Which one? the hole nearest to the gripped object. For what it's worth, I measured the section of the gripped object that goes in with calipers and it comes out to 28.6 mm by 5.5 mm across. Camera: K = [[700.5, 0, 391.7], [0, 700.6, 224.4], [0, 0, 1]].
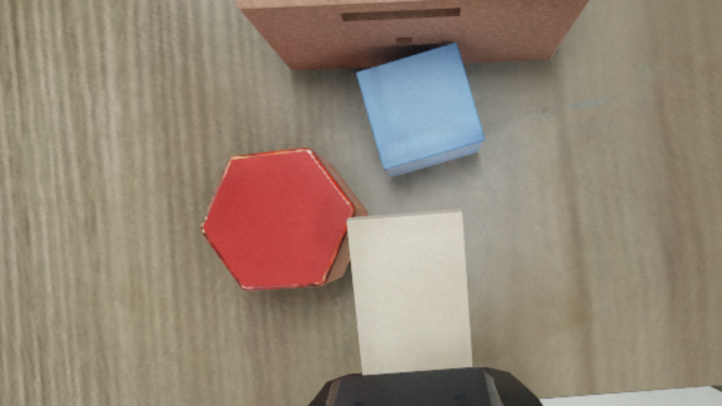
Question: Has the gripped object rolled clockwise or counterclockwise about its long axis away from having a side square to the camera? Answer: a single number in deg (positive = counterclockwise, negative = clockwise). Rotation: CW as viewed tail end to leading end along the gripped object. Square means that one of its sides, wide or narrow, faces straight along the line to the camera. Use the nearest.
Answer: 2
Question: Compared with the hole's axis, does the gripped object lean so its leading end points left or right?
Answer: left
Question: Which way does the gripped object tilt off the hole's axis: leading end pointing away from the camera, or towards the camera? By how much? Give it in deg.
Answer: towards, 18°
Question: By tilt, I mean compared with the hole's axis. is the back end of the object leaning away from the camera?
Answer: yes
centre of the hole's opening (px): [400, 14]
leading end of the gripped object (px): [404, 214]
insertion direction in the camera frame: [-0.03, -1.00, 0.02]
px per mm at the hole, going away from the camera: 1.3
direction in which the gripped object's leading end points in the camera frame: [-0.09, -0.95, -0.29]
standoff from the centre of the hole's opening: 50 mm
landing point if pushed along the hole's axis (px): [398, 15]
